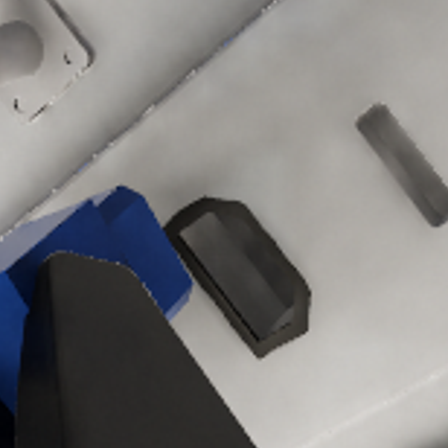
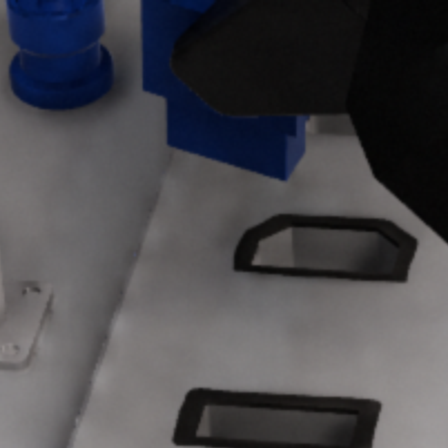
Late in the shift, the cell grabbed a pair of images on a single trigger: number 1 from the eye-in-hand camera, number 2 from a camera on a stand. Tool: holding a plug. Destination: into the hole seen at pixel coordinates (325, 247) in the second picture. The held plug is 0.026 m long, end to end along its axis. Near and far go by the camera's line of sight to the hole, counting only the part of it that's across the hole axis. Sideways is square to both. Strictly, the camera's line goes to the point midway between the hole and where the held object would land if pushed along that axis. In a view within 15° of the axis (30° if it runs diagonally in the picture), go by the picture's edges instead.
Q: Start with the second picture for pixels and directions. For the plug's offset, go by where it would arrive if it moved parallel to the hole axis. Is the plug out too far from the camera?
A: Yes
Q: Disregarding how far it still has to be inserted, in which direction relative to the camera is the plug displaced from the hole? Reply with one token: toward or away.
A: away
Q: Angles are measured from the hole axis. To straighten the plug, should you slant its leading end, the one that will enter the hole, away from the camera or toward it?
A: toward
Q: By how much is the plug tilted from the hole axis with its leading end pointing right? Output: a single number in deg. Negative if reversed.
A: -3
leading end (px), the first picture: (143, 247)
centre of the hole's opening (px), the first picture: (241, 272)
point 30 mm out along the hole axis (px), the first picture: (132, 376)
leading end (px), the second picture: (239, 143)
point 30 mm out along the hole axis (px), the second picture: (314, 51)
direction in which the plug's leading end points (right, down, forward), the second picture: [-0.01, 0.69, 0.72]
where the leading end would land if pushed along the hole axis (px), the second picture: (246, 239)
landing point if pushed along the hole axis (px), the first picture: (196, 206)
